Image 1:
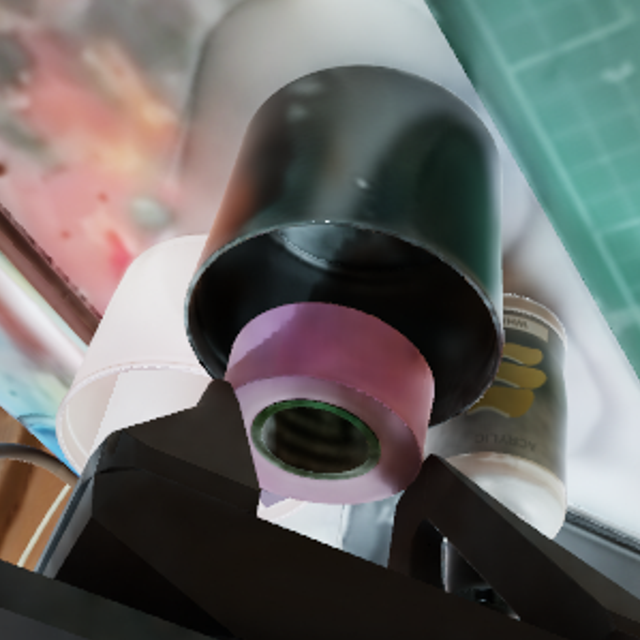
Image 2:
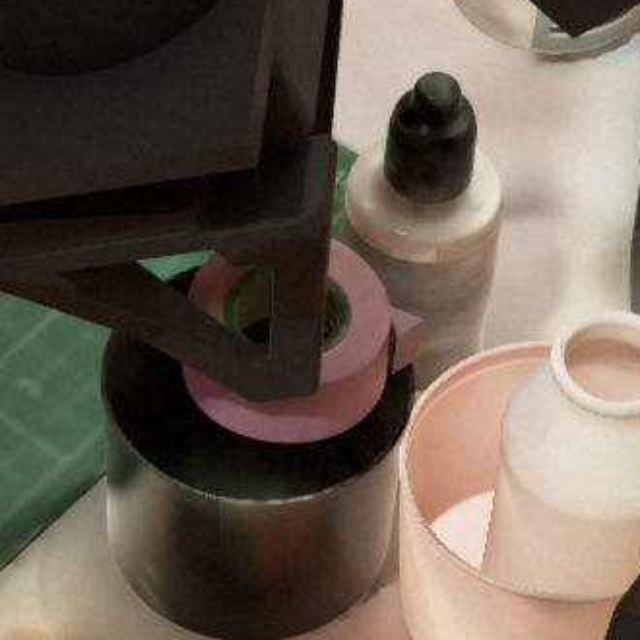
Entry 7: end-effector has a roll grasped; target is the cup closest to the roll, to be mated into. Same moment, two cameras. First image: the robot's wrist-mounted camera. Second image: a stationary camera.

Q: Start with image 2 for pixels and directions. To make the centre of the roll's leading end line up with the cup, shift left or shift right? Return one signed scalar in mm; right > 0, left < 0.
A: -5
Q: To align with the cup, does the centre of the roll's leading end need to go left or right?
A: Left
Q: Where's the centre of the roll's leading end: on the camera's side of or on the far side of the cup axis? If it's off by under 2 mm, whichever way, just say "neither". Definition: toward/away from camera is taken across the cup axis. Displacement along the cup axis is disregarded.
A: neither
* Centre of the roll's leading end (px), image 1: (331, 373)
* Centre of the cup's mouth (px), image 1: (340, 341)
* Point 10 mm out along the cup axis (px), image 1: (333, 379)
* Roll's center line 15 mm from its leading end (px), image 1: (318, 432)
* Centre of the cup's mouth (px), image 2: (258, 377)
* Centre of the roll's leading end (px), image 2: (284, 362)
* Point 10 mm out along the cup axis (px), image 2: (259, 346)
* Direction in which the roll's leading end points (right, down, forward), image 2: [-0.07, 0.61, 0.79]
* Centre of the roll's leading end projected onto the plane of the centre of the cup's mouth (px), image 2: (283, 375)
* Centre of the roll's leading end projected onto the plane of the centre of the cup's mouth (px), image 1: (334, 357)
